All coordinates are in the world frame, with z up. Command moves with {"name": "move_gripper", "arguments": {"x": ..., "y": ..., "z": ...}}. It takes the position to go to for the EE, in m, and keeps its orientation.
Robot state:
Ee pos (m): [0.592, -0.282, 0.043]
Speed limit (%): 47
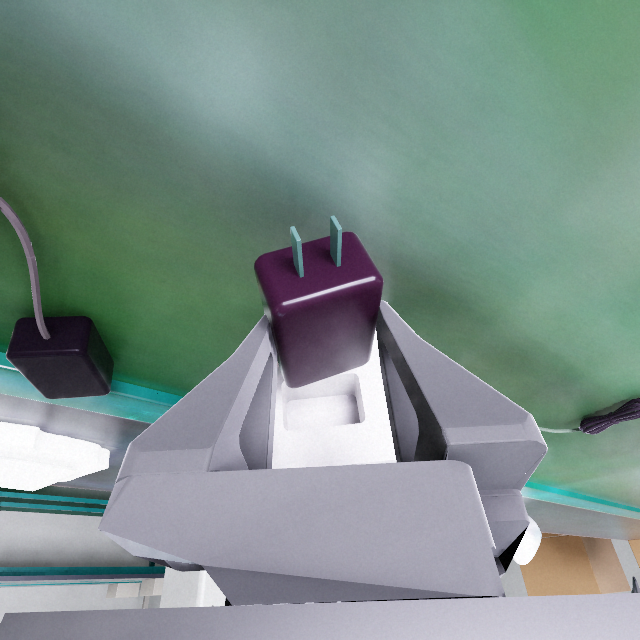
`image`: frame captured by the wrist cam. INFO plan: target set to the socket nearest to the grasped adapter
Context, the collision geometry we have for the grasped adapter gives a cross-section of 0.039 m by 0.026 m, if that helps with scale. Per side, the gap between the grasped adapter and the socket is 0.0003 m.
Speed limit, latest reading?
47%
